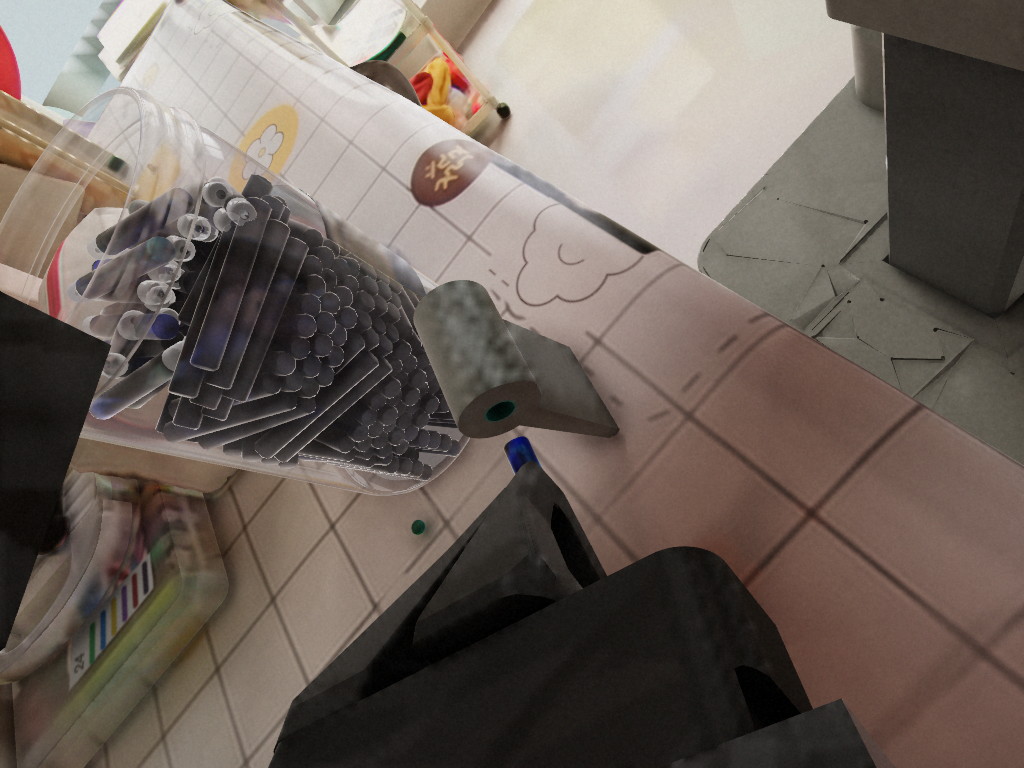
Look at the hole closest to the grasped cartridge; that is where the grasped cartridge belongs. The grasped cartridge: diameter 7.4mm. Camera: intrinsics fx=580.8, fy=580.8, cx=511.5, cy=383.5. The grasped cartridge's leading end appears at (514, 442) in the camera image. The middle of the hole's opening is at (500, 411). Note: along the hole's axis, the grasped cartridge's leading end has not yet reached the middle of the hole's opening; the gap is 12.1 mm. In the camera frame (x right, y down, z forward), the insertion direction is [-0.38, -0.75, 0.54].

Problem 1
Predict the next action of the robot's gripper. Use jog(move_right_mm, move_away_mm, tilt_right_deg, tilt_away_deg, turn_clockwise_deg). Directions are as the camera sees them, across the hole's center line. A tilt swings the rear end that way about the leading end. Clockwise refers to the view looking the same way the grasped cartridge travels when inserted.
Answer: jog(0.1, 2.0, 1, -9, 0)

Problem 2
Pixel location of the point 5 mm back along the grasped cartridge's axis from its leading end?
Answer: (522, 457)

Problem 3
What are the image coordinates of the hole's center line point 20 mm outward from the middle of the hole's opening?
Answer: (527, 468)

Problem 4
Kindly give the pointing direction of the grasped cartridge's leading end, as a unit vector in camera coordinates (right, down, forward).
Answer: [-0.40, -0.82, 0.41]

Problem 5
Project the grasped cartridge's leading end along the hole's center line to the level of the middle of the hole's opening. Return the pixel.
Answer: (498, 408)
